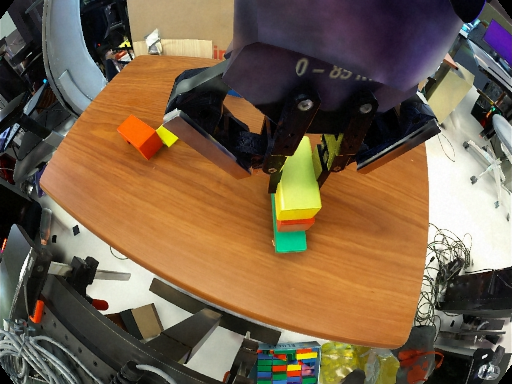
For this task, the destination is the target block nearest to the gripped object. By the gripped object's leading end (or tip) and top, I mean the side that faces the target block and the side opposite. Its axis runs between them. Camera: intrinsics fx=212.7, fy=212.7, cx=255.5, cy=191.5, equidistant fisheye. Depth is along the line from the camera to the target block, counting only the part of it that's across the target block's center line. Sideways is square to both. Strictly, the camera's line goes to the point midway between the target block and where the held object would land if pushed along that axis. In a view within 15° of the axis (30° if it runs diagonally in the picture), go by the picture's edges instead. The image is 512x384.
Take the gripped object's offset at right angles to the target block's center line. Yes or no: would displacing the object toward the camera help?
Yes
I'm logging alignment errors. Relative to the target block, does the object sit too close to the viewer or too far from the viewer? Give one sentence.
It sits too far from the viewer.
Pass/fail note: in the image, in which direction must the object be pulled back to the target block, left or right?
Right
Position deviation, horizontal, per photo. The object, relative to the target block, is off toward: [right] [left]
Left
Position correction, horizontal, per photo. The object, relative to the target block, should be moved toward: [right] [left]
Right
